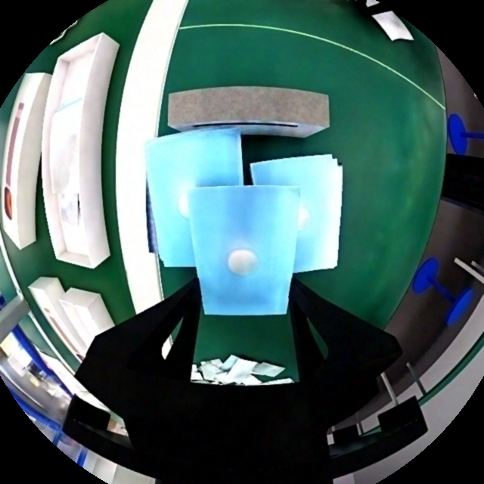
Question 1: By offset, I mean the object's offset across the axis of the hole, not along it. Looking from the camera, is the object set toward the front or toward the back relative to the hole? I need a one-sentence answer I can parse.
It is set toward the front.
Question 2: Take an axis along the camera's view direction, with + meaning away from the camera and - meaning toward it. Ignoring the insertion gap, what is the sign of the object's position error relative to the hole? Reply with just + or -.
-
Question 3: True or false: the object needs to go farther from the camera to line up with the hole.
True
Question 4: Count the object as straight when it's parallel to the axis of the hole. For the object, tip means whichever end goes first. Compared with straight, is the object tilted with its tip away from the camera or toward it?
It's tilted with its tip toward the camera.
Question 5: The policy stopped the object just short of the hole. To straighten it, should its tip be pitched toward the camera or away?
Its tip should be pitched away from the camera.
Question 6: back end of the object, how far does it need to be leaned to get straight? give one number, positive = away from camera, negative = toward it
-2°
